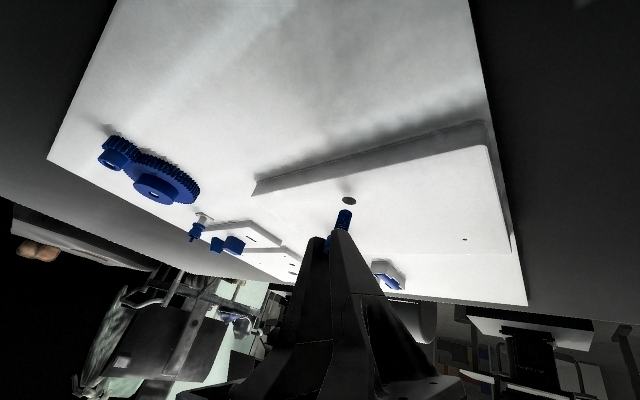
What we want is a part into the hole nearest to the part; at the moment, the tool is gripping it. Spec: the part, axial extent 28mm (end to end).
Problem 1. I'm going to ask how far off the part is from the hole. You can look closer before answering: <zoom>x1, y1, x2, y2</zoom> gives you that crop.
<zoom>310, 150, 410, 250</zoom>
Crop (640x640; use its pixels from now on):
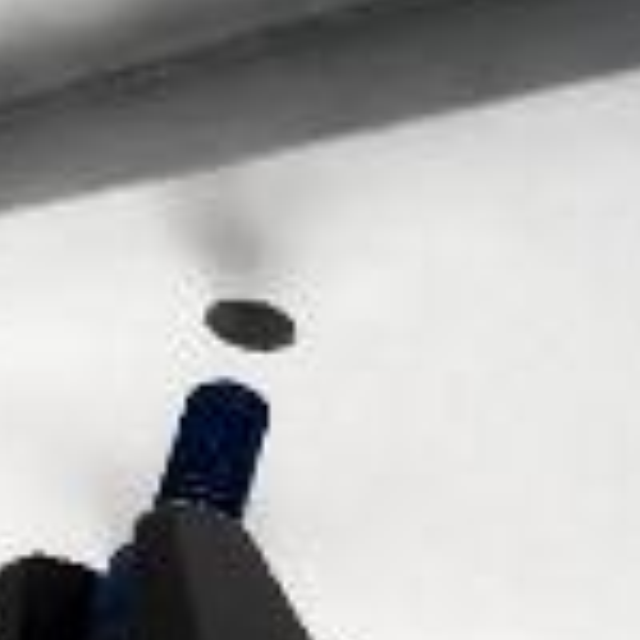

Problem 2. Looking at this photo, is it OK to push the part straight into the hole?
No. Swing the part's tail end 2° to the right and 10° further from the camera, pivoting on its leading end. Then push it straight in.
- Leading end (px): [229, 404]
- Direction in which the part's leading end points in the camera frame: [0.28, -0.72, 0.64]

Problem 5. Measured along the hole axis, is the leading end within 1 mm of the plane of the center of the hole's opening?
No
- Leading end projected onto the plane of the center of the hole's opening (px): [247, 325]
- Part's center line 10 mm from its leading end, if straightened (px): [207, 497]
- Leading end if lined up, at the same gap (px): [232, 405]
